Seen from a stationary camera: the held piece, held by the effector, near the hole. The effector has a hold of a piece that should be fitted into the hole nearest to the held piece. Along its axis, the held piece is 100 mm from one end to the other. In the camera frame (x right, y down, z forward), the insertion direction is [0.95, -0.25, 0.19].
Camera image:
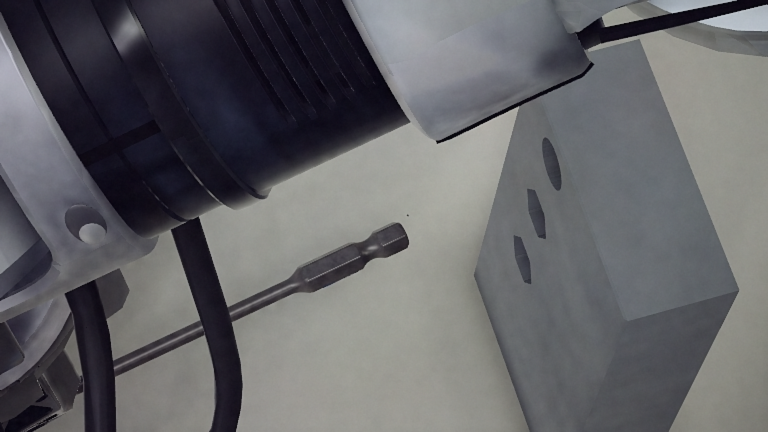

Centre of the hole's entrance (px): [536, 213]
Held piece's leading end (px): [403, 233]
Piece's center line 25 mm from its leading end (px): [305, 279]
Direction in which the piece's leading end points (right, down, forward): [0.89, -0.41, 0.21]
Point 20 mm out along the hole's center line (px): [453, 235]
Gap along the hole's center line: 30 mm
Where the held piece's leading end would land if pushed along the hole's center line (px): [528, 200]
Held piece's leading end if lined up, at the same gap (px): [410, 247]

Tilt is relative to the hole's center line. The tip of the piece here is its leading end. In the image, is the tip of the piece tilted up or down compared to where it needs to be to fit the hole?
up

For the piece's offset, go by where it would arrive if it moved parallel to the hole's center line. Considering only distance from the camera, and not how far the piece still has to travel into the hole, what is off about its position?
It is too far from the camera

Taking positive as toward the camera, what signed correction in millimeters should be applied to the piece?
+4 mm

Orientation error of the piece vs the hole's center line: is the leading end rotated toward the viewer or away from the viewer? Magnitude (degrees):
1° away

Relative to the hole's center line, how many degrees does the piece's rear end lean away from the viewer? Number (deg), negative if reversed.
-1
